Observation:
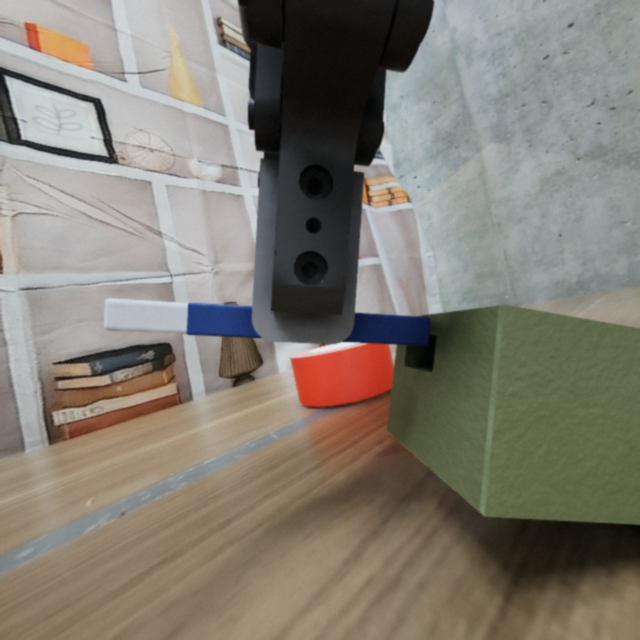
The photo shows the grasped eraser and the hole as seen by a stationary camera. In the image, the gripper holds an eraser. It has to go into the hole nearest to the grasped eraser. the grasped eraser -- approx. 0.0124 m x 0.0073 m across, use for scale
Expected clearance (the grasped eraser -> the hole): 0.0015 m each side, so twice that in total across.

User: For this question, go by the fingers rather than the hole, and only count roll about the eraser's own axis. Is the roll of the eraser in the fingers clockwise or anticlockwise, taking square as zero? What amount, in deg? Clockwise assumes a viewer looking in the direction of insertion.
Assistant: clockwise, 1 degree
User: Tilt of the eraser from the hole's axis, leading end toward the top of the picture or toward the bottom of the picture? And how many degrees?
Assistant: up, 5 degrees
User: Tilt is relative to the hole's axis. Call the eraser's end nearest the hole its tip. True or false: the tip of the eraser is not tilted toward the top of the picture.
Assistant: False
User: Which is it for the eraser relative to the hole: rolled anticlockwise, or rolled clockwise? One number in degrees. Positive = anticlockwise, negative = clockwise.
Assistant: -5
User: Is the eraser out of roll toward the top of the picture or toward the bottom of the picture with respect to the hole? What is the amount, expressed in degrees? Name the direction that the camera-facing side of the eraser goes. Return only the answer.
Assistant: down, 5 degrees
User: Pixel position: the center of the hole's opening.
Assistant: [419, 349]
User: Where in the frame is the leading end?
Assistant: [418, 330]
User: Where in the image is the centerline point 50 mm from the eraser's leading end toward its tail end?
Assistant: [228, 319]
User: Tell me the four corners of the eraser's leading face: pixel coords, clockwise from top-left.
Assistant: [409, 316], [431, 317], [429, 346], [407, 340]
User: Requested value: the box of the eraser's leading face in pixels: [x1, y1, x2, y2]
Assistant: [407, 316, 431, 346]
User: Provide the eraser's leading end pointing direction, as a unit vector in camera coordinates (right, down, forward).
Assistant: [0.99, 0.06, 0.15]
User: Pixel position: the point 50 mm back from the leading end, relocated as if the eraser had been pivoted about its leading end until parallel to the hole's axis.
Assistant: [230, 301]
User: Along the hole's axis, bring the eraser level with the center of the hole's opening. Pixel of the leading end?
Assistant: [421, 330]
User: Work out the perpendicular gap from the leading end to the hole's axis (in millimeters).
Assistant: 5.3 mm
